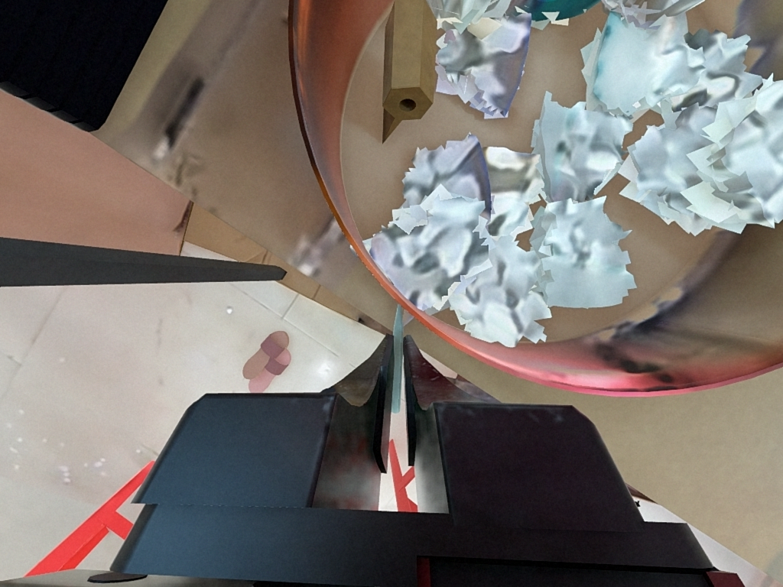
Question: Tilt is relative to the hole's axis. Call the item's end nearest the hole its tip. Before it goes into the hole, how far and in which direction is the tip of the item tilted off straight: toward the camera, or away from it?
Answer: 15° toward the camera

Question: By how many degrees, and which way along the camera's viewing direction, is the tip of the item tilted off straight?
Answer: 15° toward the camera

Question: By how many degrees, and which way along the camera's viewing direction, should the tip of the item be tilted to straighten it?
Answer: 15° away from the camera

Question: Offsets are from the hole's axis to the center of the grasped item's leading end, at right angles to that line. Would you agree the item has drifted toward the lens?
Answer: No

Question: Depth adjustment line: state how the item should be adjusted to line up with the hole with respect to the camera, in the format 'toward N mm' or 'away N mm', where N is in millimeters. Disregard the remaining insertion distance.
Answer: toward 3 mm
